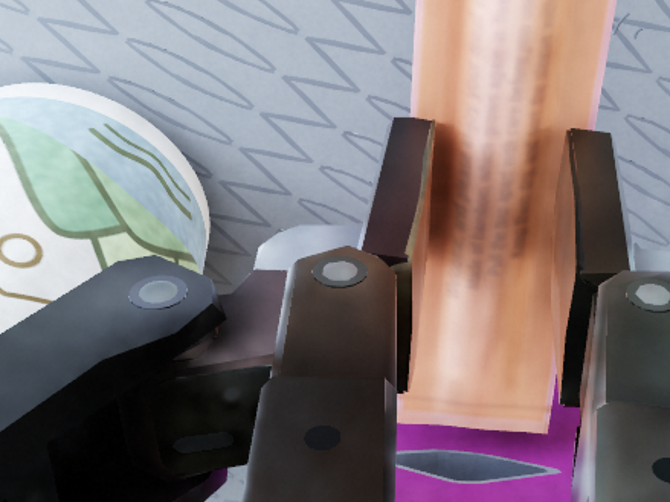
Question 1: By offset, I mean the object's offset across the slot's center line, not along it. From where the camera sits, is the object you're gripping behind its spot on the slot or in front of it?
Behind
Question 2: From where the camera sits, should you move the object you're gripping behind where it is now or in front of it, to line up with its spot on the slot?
In front
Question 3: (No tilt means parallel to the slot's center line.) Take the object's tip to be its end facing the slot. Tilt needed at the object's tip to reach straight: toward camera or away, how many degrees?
Away, 2°
